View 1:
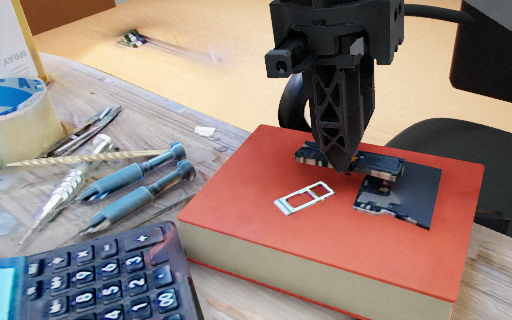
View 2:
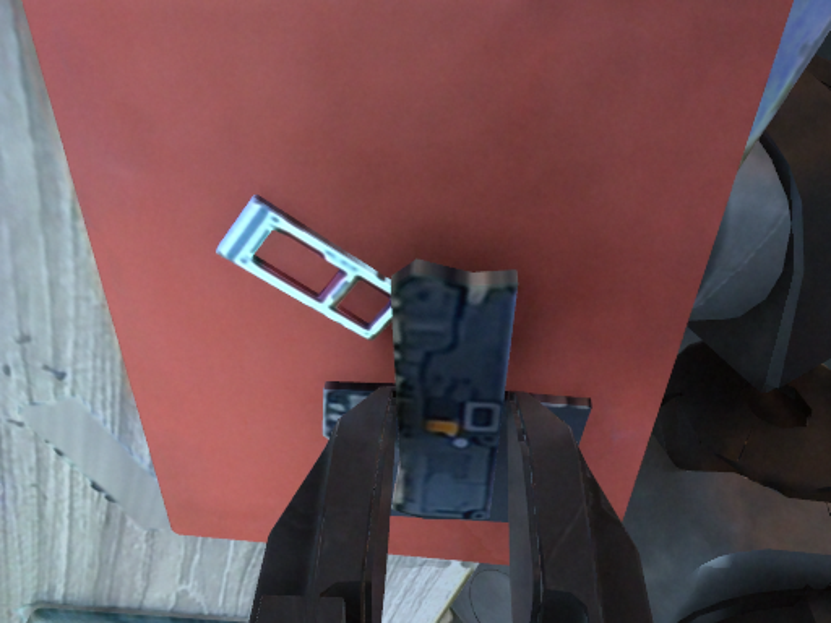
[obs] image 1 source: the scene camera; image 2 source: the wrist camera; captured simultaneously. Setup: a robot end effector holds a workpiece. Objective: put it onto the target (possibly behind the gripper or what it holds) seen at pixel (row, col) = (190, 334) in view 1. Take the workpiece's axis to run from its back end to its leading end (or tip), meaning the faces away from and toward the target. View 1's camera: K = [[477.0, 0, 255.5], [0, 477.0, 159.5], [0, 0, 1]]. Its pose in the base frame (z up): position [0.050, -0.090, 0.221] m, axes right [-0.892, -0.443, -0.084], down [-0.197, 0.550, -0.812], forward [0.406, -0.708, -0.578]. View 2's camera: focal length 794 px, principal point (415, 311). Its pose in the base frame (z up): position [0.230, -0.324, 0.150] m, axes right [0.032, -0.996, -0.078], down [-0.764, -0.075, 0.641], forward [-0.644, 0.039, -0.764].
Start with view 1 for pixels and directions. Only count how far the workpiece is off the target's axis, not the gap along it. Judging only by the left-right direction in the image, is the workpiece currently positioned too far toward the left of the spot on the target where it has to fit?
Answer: No

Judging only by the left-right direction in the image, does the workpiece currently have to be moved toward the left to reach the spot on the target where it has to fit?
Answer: Yes

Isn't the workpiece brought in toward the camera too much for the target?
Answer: No

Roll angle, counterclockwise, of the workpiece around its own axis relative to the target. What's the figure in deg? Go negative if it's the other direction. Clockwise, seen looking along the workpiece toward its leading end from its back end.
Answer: 1.1

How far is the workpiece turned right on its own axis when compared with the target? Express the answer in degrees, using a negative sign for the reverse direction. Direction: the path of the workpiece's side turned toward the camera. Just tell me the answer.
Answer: 1.1

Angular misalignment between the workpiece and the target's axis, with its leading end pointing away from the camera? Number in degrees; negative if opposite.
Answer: -1.3

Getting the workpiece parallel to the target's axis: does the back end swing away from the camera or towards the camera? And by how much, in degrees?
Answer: towards, 1.3°
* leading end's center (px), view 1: (348, 162)
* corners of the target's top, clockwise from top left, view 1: (259, 122), (485, 164), (459, 302), (174, 217)
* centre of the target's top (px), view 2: (389, 330)
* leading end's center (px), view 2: (446, 401)
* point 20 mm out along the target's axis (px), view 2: (378, 402)
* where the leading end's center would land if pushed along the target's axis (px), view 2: (449, 351)
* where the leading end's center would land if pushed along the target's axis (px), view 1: (347, 180)
